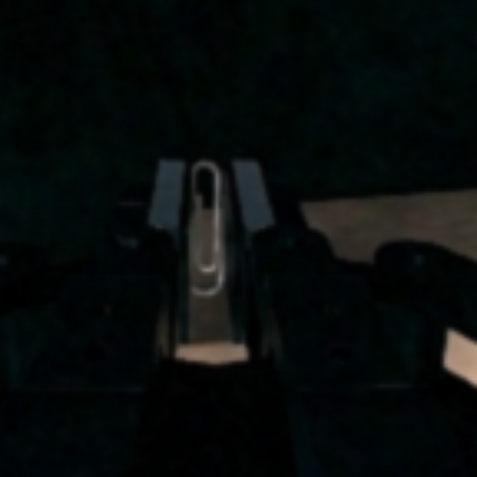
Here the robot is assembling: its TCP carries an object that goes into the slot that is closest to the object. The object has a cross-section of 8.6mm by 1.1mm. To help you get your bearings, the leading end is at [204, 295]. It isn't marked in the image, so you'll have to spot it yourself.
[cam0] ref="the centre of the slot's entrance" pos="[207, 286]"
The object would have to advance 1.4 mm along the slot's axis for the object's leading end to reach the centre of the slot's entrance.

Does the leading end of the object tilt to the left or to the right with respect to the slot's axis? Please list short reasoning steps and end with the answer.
Leading end at [204, 295]
20 mm back along its center line: [207, 204]
If it were straight, that would be at [195, 209]
The difference has a component of 11.7 px to the right
At about 4.81 px/mm, that's 11.7 / 4.81 = 2.4 mm
Its tail end leans asin(2.4 / 20) = 7° that way, so its leading end points to the left
=> Left

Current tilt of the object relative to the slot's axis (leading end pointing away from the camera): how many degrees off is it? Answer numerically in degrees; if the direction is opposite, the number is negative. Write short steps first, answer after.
If it were straight, the object would be seen about 63° from end-on
It's seen about 73° from end-on
Its tail end leans 73 - 63 = 10° further from the camera, so its leading end points nearer to the camera
=> -10

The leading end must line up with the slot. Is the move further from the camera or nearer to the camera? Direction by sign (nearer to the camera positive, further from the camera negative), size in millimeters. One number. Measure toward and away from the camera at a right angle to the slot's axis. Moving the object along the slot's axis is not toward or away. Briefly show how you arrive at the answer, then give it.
Leading end at [204, 295], slot at [207, 286]
Gap along the axis ≈ 1.4 mm
Pushed straight in, it lands at [204, 301]
Its miss has a component of 15.2 px nearer to the camera
Scale that way ≈ 2.07 px/mm
Offset = 15.2 / 2.07 = 7.3 mm
=> -7.3

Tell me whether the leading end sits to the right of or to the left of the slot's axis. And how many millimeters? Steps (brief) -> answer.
Leading end at [204, 295], slot at [207, 286]
Gap along the axis ≈ 1.4 mm
Pushed straight in, it lands at [204, 301]
Its miss has a component of 3.9 px to the left
Scale that way ≈ 4.55 px/mm
Offset = 3.9 / 4.55 = 0.9 mm
=> 0.9 mm left

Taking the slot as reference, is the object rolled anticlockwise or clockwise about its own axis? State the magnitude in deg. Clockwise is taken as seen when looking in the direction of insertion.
Can't tell exactly from this view: probably between 37° clockwise and 2° anticlockwise. I'd look again from closer, or from another side.
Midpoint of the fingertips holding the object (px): [208, 218]
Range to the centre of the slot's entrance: 17.6 cm
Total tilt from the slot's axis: 12°
